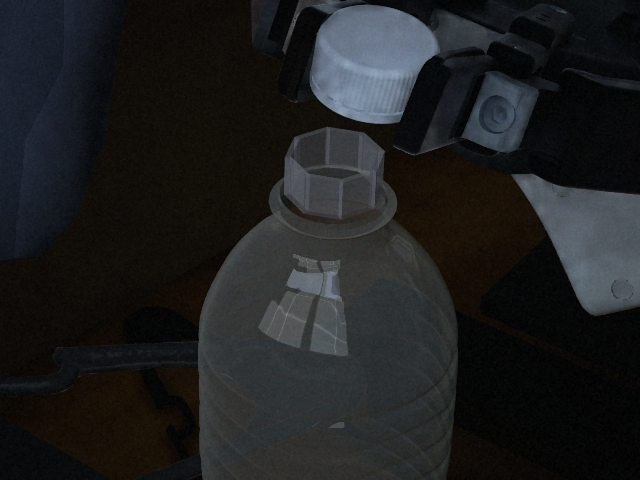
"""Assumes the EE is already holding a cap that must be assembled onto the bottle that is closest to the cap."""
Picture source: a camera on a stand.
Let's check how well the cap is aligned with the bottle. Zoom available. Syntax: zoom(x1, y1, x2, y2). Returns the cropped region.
zoom(190, 0, 460, 270)
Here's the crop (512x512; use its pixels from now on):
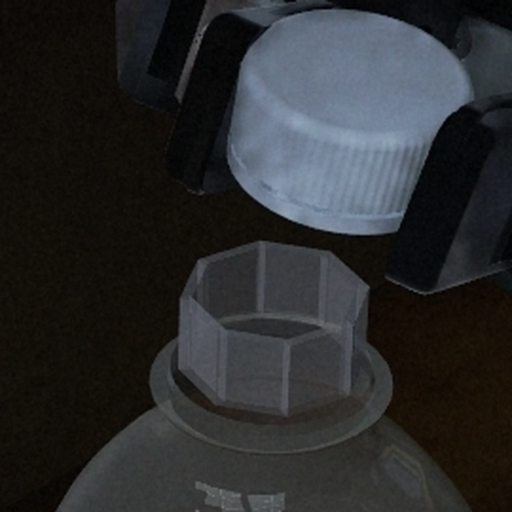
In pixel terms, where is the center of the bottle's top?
(274, 291)
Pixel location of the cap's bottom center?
(341, 165)
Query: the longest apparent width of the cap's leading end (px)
233 px
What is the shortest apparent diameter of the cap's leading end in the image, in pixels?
134 px
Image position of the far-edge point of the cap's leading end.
(344, 98)
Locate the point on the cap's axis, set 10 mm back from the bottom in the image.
(354, 98)
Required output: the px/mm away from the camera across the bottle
4.5
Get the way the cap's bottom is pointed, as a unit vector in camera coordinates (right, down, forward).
[-0.14, 0.76, 0.64]
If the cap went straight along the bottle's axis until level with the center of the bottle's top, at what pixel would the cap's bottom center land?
(337, 249)
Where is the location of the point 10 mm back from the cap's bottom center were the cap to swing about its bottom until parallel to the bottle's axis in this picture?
(345, 94)
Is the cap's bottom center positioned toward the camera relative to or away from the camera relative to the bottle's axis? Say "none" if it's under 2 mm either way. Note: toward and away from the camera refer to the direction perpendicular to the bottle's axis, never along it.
away
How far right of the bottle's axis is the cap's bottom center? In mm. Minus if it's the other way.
7
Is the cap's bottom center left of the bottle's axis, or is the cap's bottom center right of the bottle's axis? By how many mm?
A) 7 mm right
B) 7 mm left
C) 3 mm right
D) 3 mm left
A
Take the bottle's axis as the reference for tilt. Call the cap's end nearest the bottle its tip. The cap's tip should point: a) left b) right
b
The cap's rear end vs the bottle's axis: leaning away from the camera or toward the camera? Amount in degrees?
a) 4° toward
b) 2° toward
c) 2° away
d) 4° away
a
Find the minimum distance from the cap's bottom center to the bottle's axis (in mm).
13 mm
